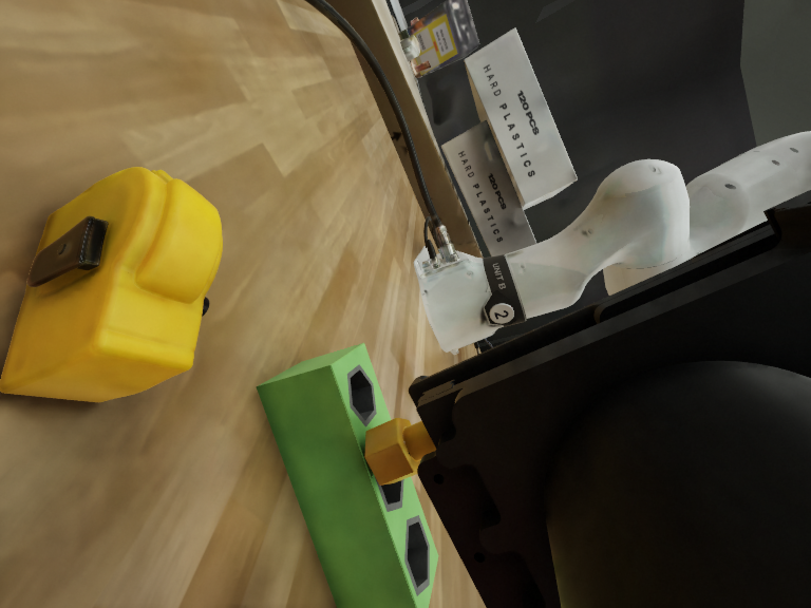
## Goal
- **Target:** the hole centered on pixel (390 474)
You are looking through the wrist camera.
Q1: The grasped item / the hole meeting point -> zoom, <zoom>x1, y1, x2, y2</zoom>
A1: <zoom>290, 380, 460, 550</zoom>
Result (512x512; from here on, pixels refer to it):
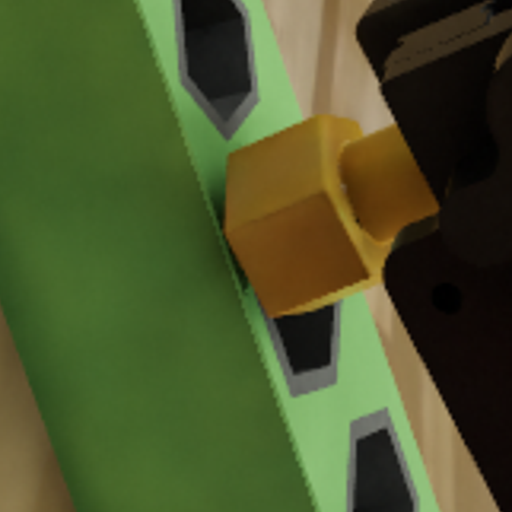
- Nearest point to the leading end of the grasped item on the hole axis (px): (323, 280)
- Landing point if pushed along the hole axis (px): (244, 237)
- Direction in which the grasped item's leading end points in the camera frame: [-0.86, 0.45, 0.23]
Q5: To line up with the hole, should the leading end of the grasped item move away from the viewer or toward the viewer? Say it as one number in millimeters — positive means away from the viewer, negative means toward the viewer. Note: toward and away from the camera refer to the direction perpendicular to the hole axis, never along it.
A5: 20
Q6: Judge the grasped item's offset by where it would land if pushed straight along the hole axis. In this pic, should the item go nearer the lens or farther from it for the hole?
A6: Farther
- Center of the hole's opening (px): (301, 284)
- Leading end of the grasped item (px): (267, 232)
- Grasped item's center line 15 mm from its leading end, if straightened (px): (352, 215)
